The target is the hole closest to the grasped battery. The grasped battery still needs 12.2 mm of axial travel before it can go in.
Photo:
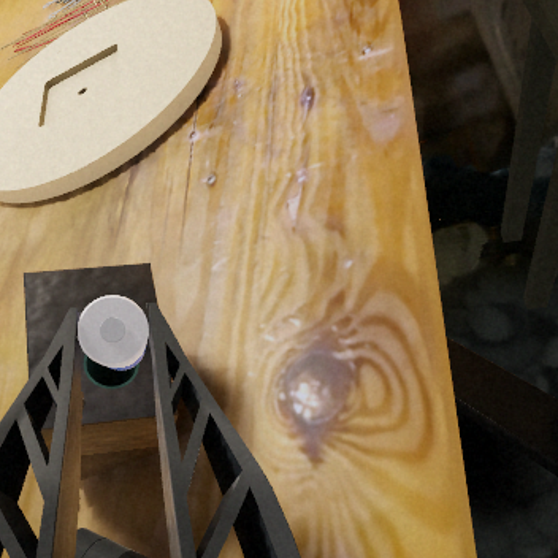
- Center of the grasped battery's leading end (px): x=121, y=346
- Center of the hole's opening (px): x=111, y=363
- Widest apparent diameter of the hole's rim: 50 px
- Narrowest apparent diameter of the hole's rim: 45 px
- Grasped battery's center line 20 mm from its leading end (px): x=118, y=341
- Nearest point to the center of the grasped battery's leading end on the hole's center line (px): x=112, y=345
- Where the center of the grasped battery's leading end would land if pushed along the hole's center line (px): x=119, y=363
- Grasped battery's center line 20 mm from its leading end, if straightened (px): x=124, y=312
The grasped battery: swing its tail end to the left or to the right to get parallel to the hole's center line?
Right
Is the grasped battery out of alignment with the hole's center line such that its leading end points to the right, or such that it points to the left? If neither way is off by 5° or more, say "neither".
neither
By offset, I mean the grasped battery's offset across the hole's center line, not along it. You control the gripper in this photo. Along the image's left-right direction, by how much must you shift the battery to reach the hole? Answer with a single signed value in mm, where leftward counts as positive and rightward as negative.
+2.7 mm
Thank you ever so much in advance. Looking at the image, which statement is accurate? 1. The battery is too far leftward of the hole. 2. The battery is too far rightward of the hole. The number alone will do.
2
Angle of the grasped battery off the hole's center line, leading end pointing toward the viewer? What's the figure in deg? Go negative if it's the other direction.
-23
